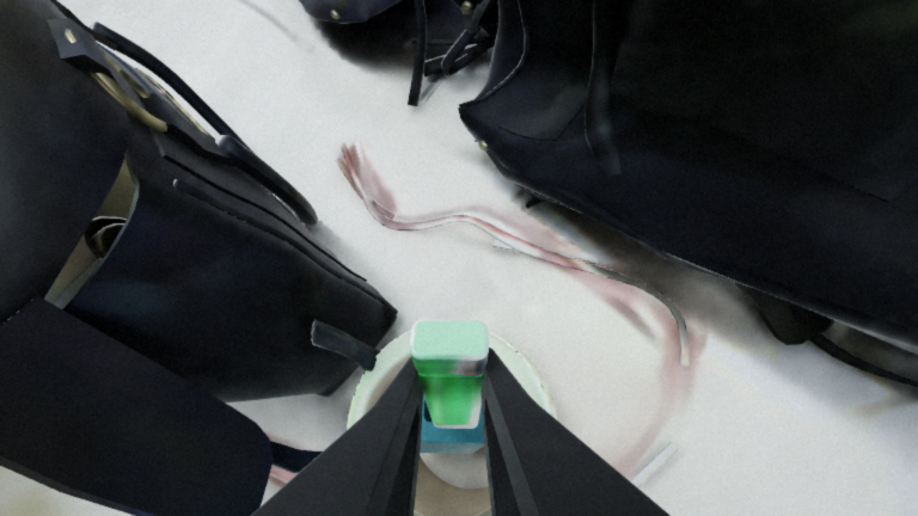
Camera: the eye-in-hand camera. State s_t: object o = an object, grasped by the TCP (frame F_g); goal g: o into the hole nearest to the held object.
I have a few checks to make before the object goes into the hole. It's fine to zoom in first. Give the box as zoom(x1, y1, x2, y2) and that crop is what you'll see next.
zoom(400, 316, 600, 516)
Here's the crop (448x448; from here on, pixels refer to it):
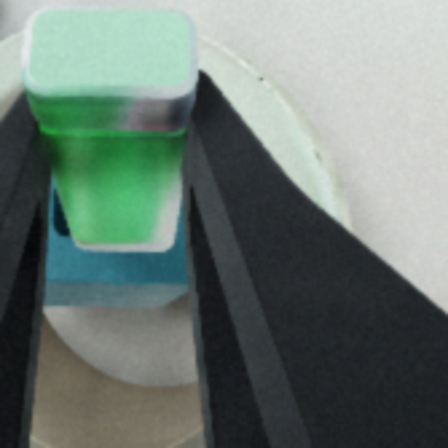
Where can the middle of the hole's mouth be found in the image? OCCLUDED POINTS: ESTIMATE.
[99, 208]
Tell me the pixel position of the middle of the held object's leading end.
[124, 221]
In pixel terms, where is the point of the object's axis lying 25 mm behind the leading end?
[121, 189]
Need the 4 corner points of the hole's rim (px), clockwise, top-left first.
[53, 179], [144, 182], [145, 238], [52, 236]
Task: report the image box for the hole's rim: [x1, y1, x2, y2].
[52, 179, 145, 238]
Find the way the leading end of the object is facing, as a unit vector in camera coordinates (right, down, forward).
[0.01, 0.58, 0.82]
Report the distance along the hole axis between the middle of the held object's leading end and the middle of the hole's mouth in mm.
20.2 mm
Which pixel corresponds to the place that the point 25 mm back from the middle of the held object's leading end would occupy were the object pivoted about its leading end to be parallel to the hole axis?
[156, 188]
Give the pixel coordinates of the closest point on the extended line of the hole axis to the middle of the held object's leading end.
[119, 184]
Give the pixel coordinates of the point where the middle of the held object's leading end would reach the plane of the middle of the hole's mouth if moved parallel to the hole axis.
[103, 243]
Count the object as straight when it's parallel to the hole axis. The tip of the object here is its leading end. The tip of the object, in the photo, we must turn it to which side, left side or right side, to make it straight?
left
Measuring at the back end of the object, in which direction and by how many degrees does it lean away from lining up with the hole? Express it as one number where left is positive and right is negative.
+14°
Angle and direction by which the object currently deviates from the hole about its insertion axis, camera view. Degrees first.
3° clockwise
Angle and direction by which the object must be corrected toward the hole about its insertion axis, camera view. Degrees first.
3° counterclockwise
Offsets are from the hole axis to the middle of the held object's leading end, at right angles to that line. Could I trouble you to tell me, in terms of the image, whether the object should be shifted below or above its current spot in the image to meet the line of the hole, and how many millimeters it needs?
Above, 7.0 mm
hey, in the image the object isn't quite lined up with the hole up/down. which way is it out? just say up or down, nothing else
down
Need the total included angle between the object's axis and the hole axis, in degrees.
14
